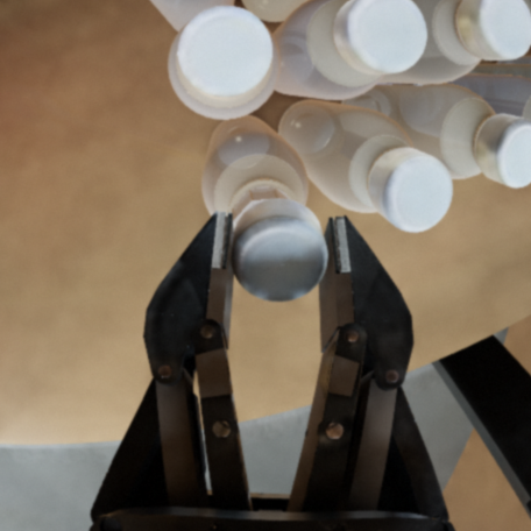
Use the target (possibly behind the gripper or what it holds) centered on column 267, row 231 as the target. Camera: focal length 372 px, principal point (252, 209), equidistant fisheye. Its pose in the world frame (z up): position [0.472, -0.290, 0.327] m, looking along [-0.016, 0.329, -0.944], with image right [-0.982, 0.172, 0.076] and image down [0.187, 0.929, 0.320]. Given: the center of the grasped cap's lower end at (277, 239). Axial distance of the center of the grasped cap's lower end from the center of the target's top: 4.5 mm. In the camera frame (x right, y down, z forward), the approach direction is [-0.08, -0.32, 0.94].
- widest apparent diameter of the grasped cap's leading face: 89 px
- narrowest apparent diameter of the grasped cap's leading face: 80 px
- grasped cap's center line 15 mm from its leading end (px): (279, 259)
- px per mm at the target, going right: 2.7
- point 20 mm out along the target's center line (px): (274, 254)
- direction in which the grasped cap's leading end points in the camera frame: [0.02, -0.37, 0.93]
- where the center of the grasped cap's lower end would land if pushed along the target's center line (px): (276, 234)
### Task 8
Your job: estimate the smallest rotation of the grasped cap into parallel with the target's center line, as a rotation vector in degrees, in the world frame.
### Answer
[2, -6, 0]
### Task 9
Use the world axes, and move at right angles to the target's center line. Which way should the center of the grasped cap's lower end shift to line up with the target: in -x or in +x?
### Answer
+x
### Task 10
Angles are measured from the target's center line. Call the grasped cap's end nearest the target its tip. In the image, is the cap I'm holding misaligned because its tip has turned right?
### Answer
Yes
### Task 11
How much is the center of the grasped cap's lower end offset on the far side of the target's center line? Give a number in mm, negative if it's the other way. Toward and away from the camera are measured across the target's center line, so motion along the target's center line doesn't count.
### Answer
2
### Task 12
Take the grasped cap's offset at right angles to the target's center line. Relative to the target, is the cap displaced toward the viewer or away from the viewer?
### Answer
Away from the viewer
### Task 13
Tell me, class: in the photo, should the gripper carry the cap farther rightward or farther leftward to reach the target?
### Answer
It should carry it farther leftward.
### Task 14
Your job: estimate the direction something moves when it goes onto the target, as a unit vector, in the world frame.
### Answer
[0.00, 0.00, -1.00]
